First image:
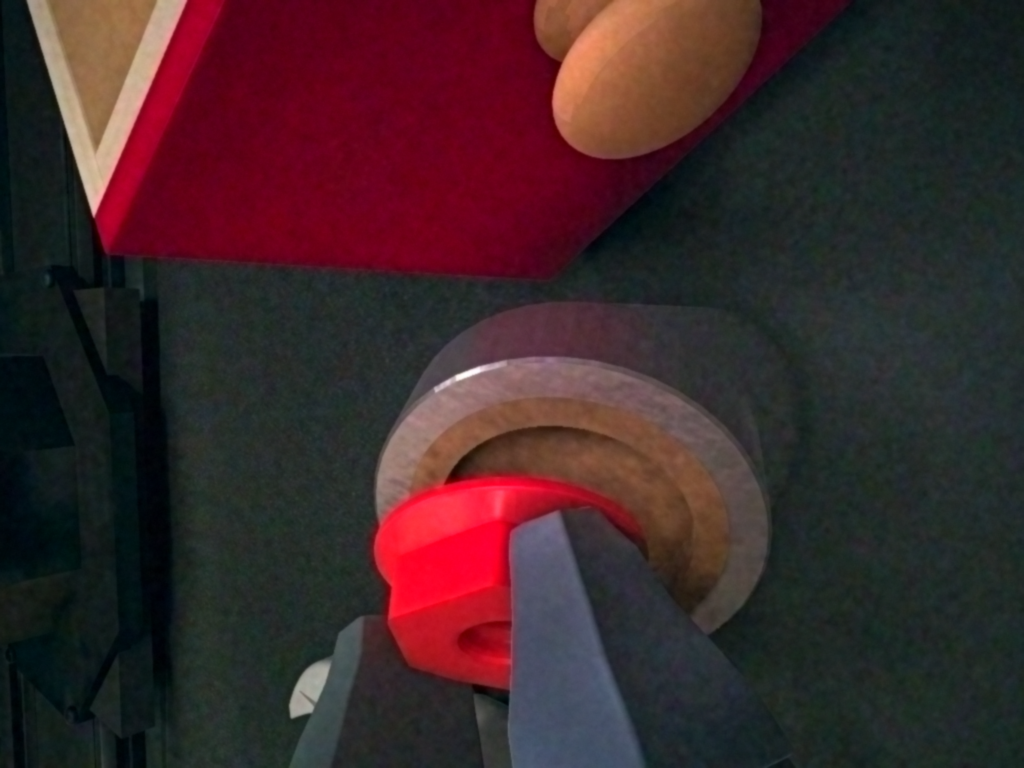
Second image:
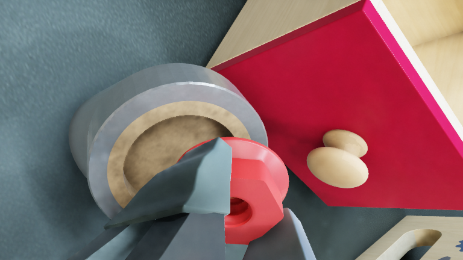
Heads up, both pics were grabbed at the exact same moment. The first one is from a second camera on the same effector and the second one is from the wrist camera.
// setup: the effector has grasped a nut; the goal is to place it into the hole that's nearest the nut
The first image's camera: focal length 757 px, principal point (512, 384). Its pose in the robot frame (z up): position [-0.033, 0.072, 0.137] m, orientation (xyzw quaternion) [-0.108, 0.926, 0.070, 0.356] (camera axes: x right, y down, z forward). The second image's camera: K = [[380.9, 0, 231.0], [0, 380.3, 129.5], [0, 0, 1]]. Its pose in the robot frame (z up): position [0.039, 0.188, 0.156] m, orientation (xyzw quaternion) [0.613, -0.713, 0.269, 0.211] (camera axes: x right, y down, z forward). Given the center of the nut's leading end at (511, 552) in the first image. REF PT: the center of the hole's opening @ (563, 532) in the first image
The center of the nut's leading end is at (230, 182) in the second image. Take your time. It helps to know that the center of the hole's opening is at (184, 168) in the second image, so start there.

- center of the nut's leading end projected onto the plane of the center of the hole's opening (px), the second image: (215, 154)
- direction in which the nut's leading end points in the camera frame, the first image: [0.02, -0.74, 0.67]
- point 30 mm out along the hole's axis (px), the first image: (532, 696)
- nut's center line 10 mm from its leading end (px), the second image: (229, 206)
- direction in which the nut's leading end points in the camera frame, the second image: [0.01, -0.59, 0.81]
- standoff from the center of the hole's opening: 16.7 mm
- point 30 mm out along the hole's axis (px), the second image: (205, 227)
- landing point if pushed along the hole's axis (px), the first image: (532, 475)

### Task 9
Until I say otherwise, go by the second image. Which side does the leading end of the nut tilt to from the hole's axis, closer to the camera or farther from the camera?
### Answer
closer

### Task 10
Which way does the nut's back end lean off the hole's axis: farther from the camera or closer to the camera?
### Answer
farther
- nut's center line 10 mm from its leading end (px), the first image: (510, 624)

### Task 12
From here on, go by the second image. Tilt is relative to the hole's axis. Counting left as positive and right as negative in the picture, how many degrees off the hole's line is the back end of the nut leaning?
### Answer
19°

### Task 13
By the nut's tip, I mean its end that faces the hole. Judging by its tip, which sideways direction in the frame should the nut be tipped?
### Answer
Left

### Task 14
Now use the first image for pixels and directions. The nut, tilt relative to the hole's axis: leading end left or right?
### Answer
left
